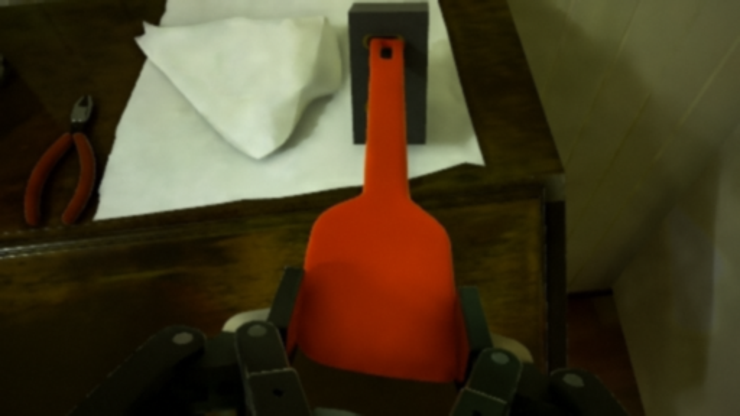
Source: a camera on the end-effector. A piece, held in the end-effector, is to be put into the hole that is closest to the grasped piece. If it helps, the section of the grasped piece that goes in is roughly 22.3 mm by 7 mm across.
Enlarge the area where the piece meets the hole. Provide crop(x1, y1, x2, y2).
crop(310, 0, 460, 150)
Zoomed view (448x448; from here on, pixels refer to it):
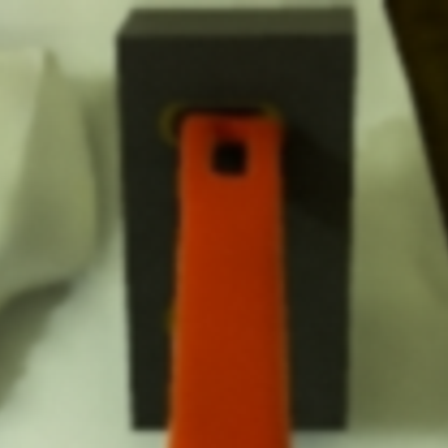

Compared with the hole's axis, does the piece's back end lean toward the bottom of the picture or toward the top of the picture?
down

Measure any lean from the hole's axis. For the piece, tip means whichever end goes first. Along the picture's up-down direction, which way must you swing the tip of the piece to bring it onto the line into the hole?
Downward
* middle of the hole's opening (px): (221, 125)
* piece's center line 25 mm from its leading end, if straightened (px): (226, 155)
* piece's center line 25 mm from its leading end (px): (231, 175)
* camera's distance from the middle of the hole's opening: 40.5 cm

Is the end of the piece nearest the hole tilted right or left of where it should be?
left
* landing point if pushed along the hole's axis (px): (233, 123)
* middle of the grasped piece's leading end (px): (232, 127)

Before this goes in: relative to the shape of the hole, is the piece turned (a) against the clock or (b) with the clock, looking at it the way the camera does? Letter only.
b

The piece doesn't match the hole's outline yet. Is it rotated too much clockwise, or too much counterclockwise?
It's rotated too much clockwise.
